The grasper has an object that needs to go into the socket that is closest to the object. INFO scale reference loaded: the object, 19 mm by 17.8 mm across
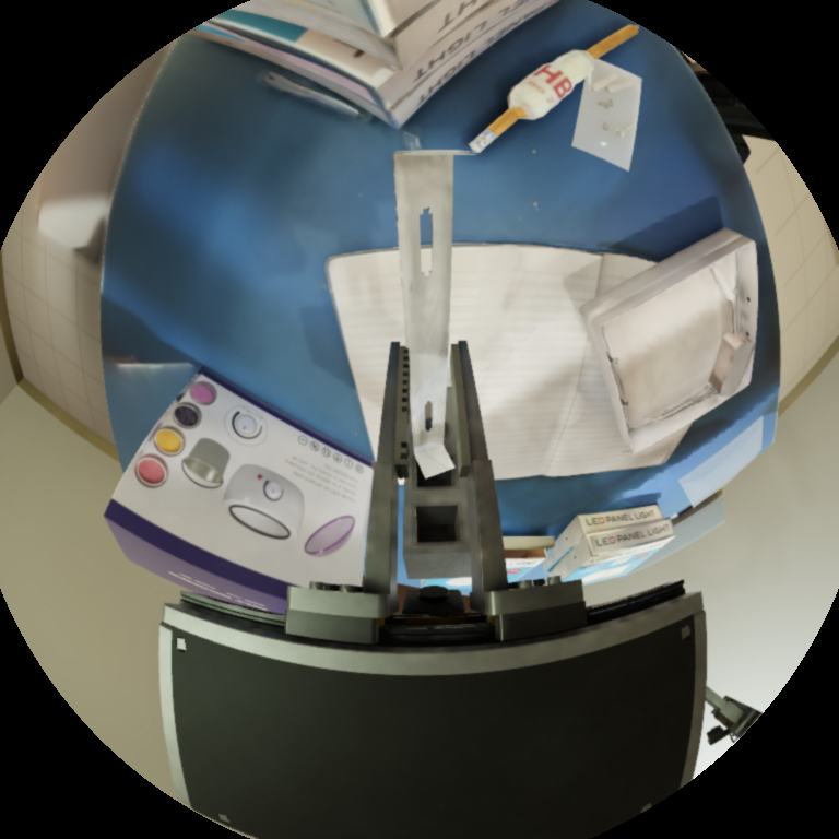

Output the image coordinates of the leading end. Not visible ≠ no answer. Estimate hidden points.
x=434, y=461
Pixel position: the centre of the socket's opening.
x=435, y=471
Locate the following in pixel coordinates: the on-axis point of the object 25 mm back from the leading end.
x=434, y=437
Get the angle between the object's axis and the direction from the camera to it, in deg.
31
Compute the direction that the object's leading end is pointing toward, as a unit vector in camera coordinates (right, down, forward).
[0.03, 0.62, 0.78]
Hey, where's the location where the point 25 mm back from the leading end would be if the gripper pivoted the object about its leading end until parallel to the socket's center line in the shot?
x=434, y=432
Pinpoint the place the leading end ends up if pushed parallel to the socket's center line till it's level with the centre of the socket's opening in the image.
x=434, y=467
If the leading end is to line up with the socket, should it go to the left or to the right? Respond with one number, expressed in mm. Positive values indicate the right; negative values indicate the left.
+0.4
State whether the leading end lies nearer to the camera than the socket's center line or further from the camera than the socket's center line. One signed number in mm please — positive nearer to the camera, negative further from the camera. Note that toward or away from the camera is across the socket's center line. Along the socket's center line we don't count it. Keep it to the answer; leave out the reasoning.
-2.7
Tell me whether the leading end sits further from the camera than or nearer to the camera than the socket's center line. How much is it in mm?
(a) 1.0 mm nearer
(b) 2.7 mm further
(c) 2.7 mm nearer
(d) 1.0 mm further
b
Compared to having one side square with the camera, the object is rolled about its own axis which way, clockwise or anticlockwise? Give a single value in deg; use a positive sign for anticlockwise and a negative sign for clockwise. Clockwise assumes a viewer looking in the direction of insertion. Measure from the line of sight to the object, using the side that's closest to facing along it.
+24
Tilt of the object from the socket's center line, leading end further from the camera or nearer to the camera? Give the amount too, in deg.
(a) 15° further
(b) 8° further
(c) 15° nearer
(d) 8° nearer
b
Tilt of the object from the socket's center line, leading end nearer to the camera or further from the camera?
Further
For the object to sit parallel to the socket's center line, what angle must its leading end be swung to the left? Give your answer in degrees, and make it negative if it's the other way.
0
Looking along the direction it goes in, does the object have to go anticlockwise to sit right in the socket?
No
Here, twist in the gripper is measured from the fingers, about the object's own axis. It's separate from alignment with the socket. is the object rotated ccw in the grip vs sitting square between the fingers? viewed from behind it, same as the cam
yes
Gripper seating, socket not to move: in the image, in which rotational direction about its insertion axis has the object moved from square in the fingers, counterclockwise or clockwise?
Counterclockwise
